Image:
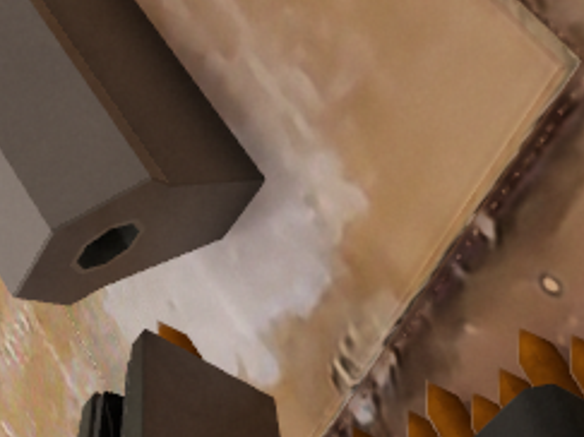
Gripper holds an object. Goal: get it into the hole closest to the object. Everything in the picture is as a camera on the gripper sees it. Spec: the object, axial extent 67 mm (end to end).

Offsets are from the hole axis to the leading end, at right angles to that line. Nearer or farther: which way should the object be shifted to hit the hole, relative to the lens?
Nearer
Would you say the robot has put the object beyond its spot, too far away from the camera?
Yes
